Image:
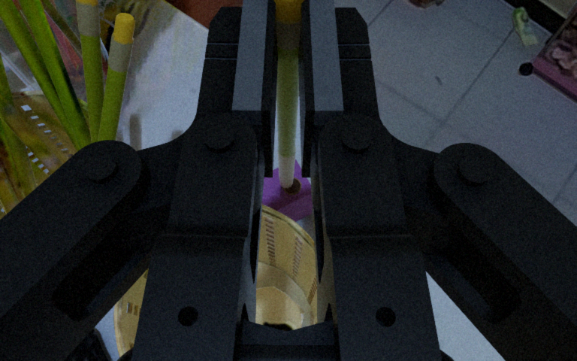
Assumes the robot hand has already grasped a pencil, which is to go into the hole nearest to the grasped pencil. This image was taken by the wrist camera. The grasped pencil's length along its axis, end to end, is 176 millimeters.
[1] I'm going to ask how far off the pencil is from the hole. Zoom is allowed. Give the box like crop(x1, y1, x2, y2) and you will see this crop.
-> crop(230, 130, 330, 230)
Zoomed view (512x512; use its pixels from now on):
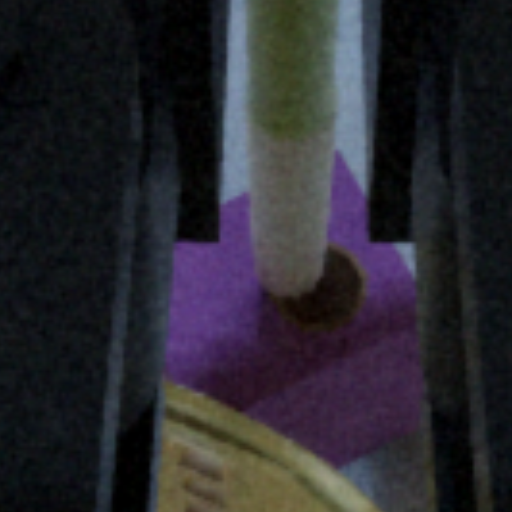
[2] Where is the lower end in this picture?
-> (288, 266)
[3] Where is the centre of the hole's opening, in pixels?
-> (318, 285)
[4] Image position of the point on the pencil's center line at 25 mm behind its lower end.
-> (289, 209)
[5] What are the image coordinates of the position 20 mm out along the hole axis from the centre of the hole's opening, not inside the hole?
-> (321, 211)
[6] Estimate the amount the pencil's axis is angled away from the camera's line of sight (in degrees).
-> 13
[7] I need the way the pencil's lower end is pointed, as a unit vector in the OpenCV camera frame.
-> [-0.01, 0.22, 0.98]
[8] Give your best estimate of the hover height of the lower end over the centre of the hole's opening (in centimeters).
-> 0.5
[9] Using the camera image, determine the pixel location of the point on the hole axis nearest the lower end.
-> (319, 269)
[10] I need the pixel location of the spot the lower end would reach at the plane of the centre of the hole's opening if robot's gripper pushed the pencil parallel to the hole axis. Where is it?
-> (288, 283)
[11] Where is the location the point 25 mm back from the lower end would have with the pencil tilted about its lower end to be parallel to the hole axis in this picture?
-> (290, 168)
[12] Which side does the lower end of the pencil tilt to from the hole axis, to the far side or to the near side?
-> far side
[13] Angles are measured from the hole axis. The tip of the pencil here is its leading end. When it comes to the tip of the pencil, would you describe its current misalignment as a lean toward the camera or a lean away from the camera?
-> Away
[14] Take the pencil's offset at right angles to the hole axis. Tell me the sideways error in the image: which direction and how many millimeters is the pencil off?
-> Left, 3 mm
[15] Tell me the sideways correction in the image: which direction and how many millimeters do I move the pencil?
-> Right, 3 mm
